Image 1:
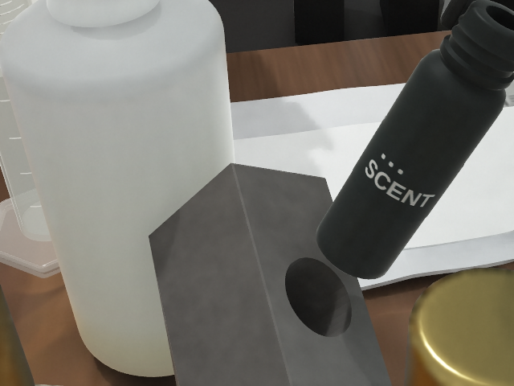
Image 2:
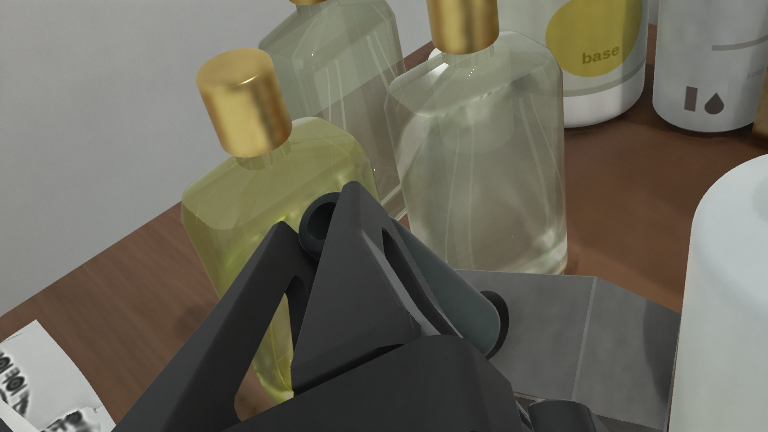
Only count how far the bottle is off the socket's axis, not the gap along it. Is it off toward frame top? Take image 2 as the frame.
No

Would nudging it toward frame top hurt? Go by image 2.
No

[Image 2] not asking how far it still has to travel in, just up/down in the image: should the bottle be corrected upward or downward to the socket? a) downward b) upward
b

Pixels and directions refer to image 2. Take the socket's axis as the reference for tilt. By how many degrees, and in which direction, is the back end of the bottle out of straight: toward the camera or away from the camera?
15°, toward the camera

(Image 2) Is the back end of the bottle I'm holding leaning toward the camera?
Yes.

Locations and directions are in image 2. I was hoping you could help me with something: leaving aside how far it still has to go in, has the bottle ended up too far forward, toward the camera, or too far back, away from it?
forward

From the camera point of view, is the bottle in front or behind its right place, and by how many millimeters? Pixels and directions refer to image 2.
In front, 8.6 mm

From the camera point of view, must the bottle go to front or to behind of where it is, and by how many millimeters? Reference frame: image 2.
To behind, 8.6 mm

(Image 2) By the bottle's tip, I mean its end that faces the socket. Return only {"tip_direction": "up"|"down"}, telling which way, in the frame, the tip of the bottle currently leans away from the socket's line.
{"tip_direction": "down"}
